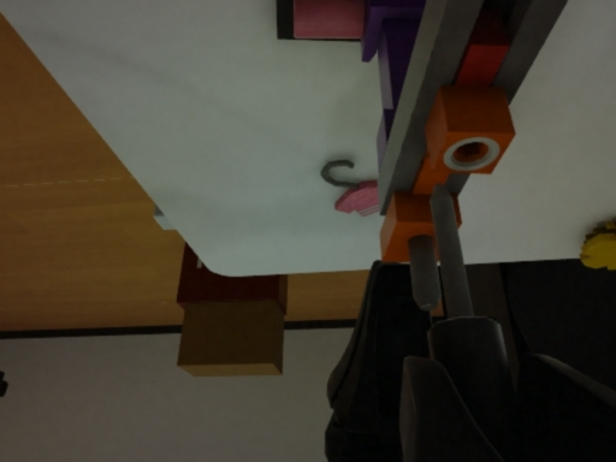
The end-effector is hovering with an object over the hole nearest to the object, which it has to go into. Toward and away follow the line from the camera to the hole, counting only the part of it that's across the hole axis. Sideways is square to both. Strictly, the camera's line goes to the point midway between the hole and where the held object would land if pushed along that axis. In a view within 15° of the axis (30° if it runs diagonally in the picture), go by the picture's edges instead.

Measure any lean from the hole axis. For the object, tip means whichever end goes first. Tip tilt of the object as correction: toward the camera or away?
As correction, the tip should be tilted 4° away from the camera.

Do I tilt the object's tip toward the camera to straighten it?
No.

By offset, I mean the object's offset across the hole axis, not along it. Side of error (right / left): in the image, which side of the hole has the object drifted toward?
Left

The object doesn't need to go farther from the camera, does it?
No, it doesn't.

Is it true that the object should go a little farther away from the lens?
No
